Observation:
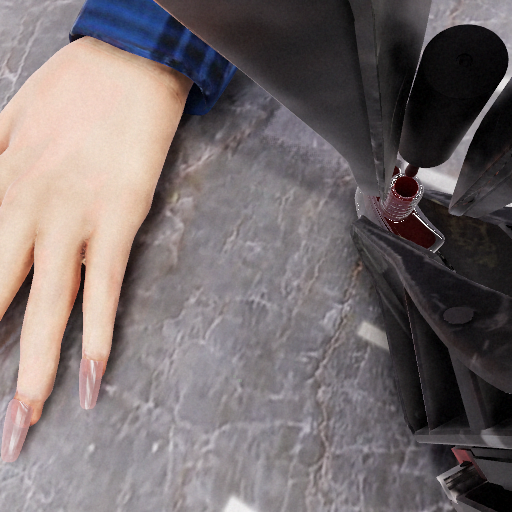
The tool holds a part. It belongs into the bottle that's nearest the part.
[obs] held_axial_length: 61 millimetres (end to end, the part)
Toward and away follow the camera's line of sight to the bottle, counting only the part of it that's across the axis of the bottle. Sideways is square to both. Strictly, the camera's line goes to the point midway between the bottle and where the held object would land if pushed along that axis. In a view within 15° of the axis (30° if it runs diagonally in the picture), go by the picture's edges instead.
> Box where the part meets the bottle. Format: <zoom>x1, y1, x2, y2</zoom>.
<zoom>360, 100, 470, 210</zoom>
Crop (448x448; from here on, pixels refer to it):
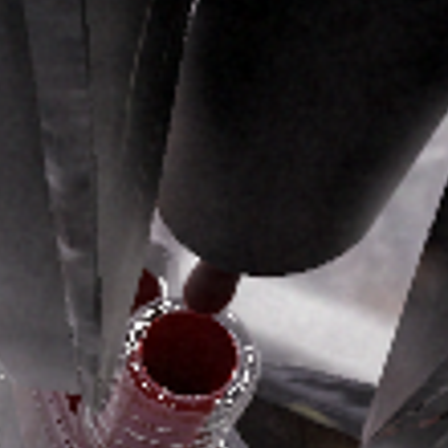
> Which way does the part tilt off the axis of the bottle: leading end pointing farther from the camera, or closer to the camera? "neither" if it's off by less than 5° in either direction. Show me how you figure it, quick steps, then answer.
If it were straight, the part would be seen about 31° from end-on
It's seen about 21° from end-on
Its rear end leans 31 - 21 = 10° closer to the camera, so its leading end points farther from the camera
Answer: Farther
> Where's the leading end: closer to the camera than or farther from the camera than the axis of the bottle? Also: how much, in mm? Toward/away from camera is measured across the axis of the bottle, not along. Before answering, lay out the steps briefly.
Leading end at (205, 297), bottle at (188, 353)
Gap along the axis ≈ 1.0 mm
Pushed straight in, it lands at (202, 303)
Its miss has a component of 51.4 px farther from the camera
Scale that way ≈ 11.31 px/mm
Offset = 51.4 / 11.31 = 4.5 mm
Answer: Farther, 4.5 mm
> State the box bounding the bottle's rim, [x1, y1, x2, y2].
[140, 313, 236, 395]
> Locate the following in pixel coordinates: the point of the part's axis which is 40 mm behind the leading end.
(317, 57)
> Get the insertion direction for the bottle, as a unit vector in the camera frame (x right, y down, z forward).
[0.11, 0.30, 0.95]
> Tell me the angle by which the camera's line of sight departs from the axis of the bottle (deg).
29°
